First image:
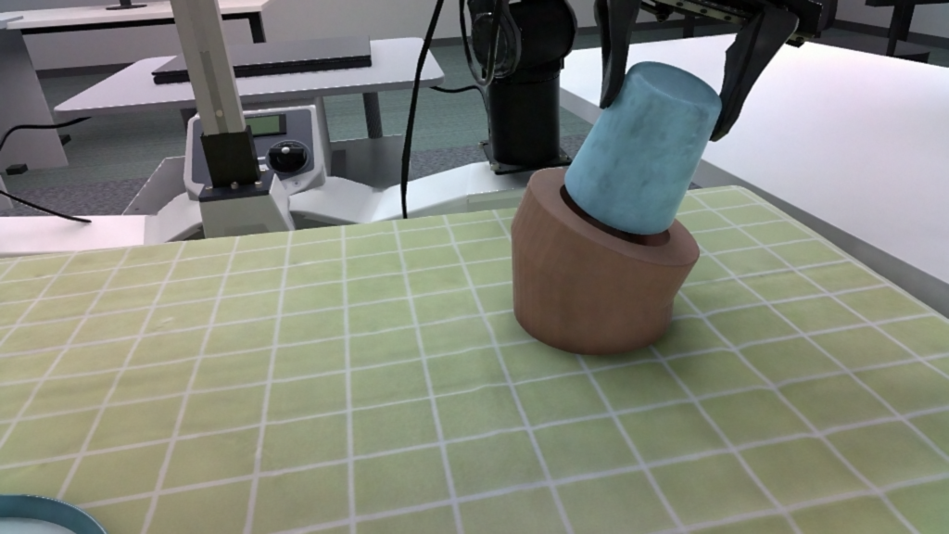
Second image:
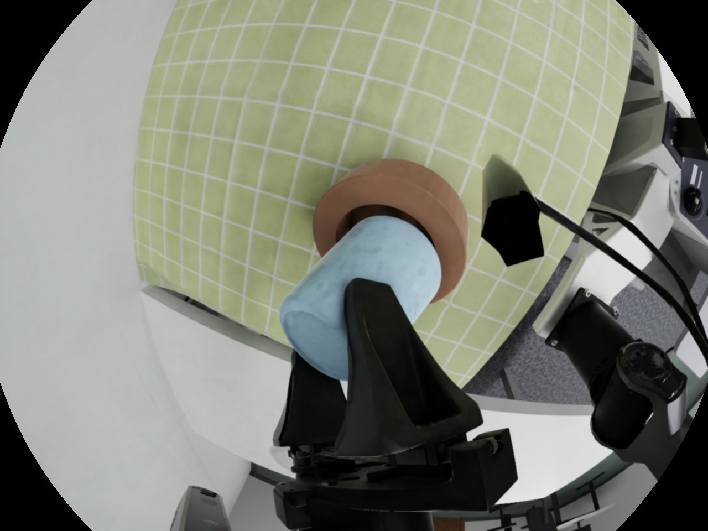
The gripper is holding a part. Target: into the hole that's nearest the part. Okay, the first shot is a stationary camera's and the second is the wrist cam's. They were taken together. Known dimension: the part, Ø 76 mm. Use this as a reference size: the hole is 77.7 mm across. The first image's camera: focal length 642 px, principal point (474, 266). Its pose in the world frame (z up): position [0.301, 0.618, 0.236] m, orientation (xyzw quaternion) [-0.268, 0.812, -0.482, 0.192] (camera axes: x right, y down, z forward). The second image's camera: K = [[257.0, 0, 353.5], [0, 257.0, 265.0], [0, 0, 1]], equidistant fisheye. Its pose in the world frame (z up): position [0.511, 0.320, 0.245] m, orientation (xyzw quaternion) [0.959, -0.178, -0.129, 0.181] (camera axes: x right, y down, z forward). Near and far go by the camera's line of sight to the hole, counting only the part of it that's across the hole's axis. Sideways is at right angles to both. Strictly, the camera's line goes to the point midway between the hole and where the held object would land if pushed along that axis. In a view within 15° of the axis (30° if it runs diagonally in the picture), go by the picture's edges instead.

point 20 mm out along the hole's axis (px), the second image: (373, 270)
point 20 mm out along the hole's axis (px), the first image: (628, 185)
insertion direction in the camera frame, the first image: [-0.33, 0.81, 0.49]
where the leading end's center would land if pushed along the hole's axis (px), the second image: (393, 259)
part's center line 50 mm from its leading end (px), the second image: (351, 308)
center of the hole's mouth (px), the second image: (383, 252)
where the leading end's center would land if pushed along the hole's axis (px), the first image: (613, 207)
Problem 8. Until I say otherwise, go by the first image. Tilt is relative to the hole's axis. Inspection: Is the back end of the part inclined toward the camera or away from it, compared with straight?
The back end is inclined 12° toward the camera.
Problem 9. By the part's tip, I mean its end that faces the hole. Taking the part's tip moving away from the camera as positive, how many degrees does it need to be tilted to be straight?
-12°
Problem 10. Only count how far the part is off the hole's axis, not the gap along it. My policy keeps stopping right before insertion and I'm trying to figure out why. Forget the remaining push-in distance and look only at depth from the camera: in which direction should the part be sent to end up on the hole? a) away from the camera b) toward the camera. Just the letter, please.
b
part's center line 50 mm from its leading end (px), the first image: (652, 131)
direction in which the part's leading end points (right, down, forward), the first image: [-0.26, 0.71, 0.65]
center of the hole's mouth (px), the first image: (614, 212)
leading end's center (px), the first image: (619, 196)
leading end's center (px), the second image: (389, 266)
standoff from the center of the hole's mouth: 8 mm
